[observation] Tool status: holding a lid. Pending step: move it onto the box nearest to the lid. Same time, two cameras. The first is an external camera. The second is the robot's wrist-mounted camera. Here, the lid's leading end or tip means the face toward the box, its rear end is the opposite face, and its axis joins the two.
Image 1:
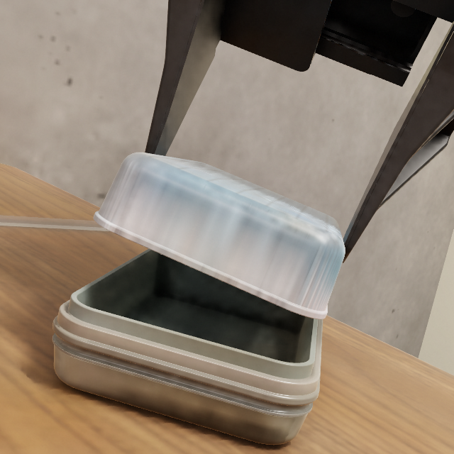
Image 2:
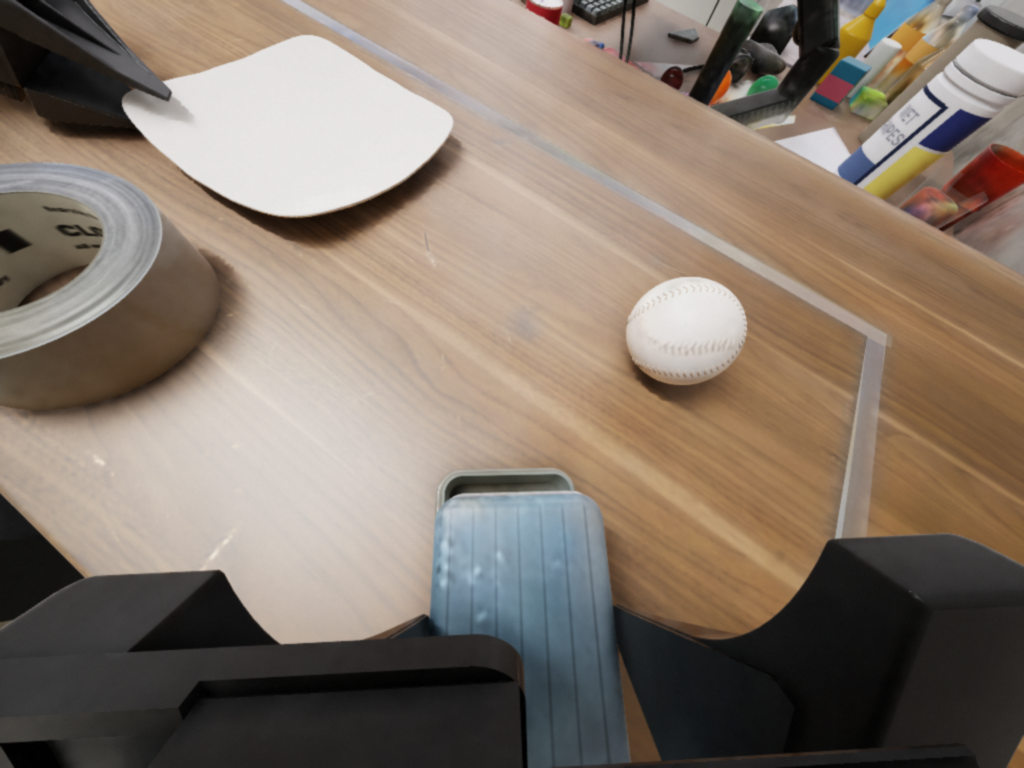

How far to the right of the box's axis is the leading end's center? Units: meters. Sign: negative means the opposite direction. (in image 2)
0.0016

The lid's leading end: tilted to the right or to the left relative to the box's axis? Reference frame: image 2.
Right

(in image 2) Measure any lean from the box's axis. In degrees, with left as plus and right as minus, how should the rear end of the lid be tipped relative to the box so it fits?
-9°

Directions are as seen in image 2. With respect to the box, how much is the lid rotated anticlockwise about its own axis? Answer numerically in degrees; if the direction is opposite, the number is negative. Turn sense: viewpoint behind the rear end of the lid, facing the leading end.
-1

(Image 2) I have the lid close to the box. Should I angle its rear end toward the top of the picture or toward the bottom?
Top

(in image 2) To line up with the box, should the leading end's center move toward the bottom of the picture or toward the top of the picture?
Up

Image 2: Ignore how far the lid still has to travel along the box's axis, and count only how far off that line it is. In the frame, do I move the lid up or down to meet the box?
up

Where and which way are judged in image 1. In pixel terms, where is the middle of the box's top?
(218, 289)

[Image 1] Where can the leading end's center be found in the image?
(229, 250)

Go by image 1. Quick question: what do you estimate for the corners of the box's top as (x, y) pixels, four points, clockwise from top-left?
(57, 300), (160, 240), (321, 283), (315, 372)

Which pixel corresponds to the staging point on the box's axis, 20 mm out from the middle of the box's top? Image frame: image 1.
(231, 236)

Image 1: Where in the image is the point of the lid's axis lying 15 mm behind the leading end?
(245, 214)

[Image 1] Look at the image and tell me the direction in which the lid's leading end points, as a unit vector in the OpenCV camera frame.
[-0.38, 0.92, 0.12]

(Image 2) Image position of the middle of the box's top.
(513, 590)

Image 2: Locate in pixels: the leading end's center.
(521, 633)

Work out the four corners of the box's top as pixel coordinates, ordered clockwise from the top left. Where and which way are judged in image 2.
(442, 473), (571, 470), (602, 737), (430, 763)

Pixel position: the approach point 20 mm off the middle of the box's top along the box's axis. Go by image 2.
(520, 598)

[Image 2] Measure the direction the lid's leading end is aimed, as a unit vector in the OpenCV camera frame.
[0.00, 0.35, 0.94]

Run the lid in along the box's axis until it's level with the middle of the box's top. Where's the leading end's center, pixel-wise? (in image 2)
(516, 626)

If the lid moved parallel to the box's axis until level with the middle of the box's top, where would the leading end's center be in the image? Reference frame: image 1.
(222, 280)

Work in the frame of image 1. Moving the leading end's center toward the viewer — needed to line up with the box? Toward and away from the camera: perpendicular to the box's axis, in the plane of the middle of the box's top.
Yes

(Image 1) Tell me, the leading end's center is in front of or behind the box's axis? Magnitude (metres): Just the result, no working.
0.0146 m behind

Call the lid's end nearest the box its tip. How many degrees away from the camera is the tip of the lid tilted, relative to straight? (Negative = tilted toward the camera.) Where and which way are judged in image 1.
-2°

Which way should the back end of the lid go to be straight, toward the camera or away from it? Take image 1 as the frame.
Toward the camera, by 2°.
